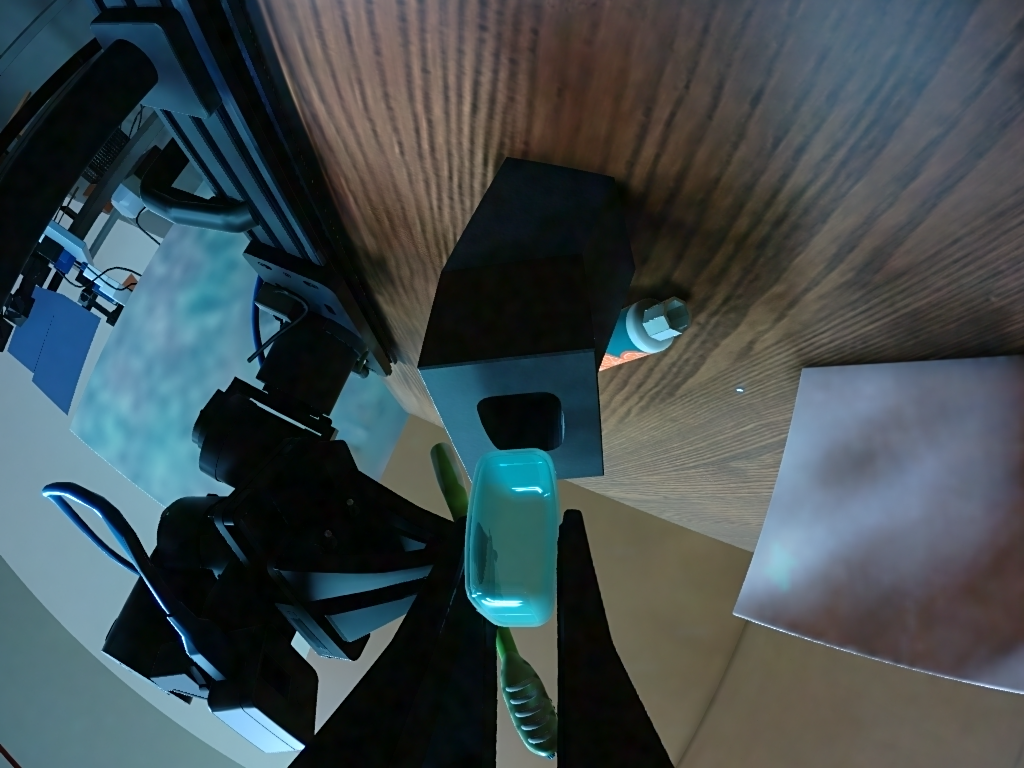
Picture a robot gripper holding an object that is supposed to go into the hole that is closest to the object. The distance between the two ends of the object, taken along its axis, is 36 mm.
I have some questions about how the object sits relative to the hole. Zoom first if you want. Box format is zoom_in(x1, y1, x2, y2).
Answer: zoom_in(360, 280, 740, 660)
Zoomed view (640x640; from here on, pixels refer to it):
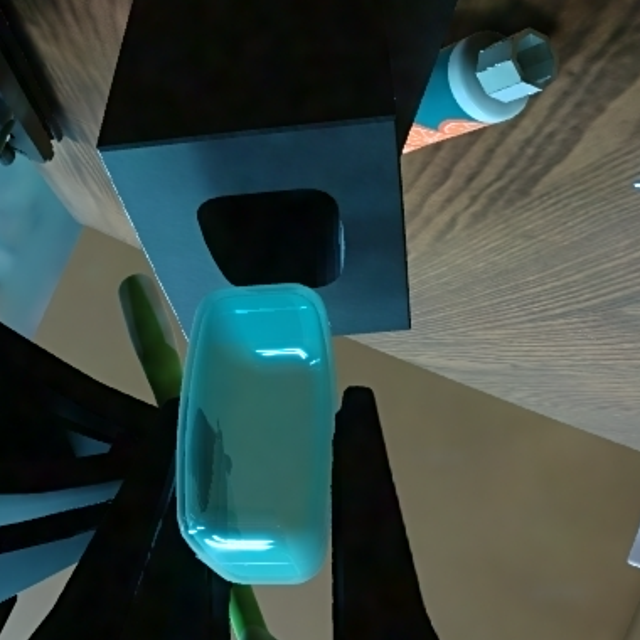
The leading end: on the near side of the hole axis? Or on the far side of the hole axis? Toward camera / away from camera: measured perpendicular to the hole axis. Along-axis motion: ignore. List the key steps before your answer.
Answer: Leading end at x=270, y=320, hole at x=275, y=245
Gap along the axis ≈ 10.5 mm
Pushed straight in, it lands at x=272, y=260
Its miss has a component of 15.1 px to the far side
Scale that way ≈ 4.09 px/mm
Offset = 15.1 / 4.09 = 3.7 mm
So: Far side
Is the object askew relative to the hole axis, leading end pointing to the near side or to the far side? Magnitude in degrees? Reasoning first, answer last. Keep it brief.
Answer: If it were straight, the object would be seen about 58° from end-on
It's seen about 57° from end-on
Its back end leans 58 - 57 = 1° to the near side, so its leading end points to the far side
So: 1° to the far side
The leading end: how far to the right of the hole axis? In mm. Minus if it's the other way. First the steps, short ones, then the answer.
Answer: Leading end at x=270, y=320, hole at x=275, y=245
Gap along the axis ≈ 10.5 mm
Pushed straight in, it lands at x=272, y=260
Its miss has a component of 2.7 px left
Scale that way ≈ 6.83 px/mm
Offset = 2.7 / 6.83 = 0.4 mm
So: -0.4
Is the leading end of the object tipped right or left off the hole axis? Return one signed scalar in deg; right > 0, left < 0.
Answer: 1
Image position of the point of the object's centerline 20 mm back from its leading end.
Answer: x=264, y=450
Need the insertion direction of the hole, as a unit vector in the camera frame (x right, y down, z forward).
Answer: [0.04, -0.74, 0.67]
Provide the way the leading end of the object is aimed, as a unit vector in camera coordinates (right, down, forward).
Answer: [0.05, -0.72, 0.69]
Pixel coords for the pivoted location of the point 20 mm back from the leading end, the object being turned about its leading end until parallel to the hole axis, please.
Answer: x=266, y=451
